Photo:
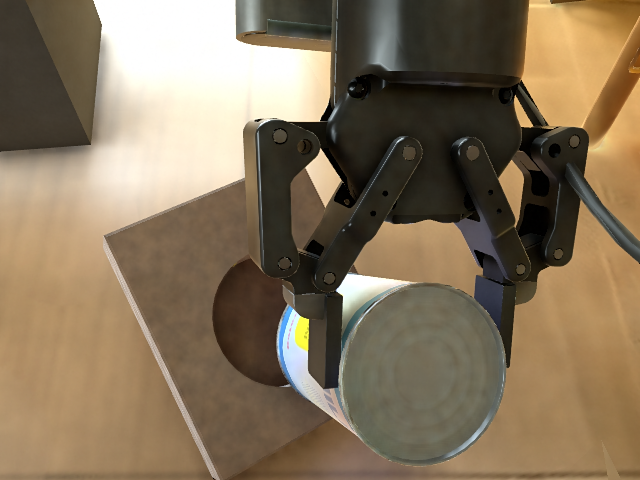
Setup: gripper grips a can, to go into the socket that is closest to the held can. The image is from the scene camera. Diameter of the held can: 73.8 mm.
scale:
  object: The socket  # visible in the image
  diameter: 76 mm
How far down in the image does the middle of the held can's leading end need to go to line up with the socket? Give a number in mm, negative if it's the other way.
-22.4
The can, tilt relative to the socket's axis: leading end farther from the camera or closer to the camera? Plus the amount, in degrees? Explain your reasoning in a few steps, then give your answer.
Leading end at [342, 340]
50 mm back along its center line: [378, 354]
If it were straight, that would be at [377, 332]
The difference has a component of 5.2 px closer to the camera
At about 1.95 px/mm, that's 5.2 / 1.95 = 2.7 mm
Its tail end leans asin(2.7 / 50) = 3° that way, so its leading end points farther from the camera
So: 3 degrees farther
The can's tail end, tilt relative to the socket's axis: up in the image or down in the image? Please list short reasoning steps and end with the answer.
Leading end at [342, 340]
50 mm back along its center line: [378, 354]
If it were straight, that would be at [377, 332]
The difference has a component of 21.6 px down in the image
At about 2.14 px/mm, that's 21.6 / 2.14 = 10.1 mm
Its tail end leans asin(10.1 / 50) = 12° that way, so its leading end points up in the image
So: down
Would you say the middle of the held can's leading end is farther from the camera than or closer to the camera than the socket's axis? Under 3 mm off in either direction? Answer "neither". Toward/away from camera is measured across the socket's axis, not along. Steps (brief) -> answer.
Leading end at [342, 340], socket at [282, 315]
Gap along the axis ≈ 7.9 mm
Pushed straight in, it lands at [337, 341]
Its miss has a component of 45.1 px farther from the camera
Scale that way ≈ 1.74 px/mm
Offset = 45.1 / 1.74 = 25.9 mm
So: farther
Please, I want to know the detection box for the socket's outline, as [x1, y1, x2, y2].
[212, 246, 347, 386]
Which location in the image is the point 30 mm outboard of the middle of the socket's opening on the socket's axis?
[297, 308]
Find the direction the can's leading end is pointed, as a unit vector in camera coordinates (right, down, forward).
[-0.31, 0.00, 0.95]
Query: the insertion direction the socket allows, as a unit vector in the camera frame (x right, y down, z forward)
[-0.30, 0.21, 0.93]
